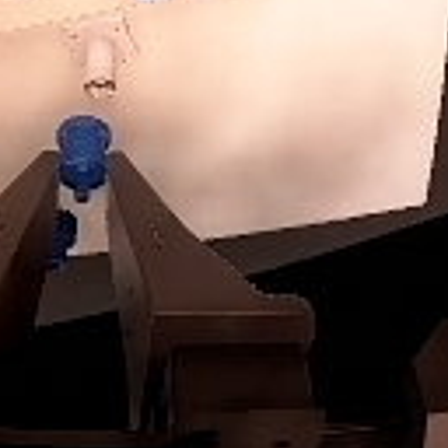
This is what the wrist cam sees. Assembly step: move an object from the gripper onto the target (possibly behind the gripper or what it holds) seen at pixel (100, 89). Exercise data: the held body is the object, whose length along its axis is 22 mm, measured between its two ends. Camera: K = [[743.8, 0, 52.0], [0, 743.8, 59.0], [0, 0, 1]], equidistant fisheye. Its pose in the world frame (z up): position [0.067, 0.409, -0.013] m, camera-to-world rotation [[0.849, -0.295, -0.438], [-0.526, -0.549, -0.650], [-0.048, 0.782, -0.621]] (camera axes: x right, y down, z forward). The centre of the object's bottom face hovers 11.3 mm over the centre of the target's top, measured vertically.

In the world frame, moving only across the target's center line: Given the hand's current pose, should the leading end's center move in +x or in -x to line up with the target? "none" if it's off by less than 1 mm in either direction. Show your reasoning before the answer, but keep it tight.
Move right ≈ 4.2 mm, along [0.87, -0.50, 0.00]
Move away from the camera ≈ -3.9 mm, along [-0.50, -0.87, 0.00]
x: 4.2 × 0.87 + -3.9 × -0.5 = 5.6 mm
Final answer: +x
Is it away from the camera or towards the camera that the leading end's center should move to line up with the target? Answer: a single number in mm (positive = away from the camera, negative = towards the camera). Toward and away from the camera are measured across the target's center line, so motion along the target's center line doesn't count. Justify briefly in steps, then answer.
Leading end at [84, 132], target at [100, 89]
Gap along the axis ≈ 11.3 mm
Pushed straight on, it lands at [85, 97]
Its miss has a component of 8.4 px away from the camera
Scale that way ≈ 2.17 px/mm
Offset = 8.4 / 2.17 = 3.9 mm
Final answer: -3.9
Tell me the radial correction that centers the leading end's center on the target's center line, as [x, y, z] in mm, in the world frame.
[5.5, 1.3, 0.0]
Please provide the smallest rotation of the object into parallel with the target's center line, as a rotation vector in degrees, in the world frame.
[7, -4, 0]
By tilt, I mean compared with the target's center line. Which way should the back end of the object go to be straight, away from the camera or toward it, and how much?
Away from the camera, 8 degrees.
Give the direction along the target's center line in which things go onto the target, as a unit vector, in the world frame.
[0.00, 0.00, -1.00]
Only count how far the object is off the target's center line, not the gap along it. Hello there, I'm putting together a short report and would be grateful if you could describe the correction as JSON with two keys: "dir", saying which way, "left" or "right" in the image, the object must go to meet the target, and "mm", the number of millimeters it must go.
{"dir": "right", "mm": 4.2}
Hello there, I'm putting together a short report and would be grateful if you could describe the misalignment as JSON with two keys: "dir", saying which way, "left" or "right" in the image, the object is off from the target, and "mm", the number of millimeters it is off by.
{"dir": "left", "mm": 4.2}
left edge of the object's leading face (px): [56, 131]
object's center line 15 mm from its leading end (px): [82, 177]
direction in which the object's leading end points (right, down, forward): [0.06, -0.69, 0.72]
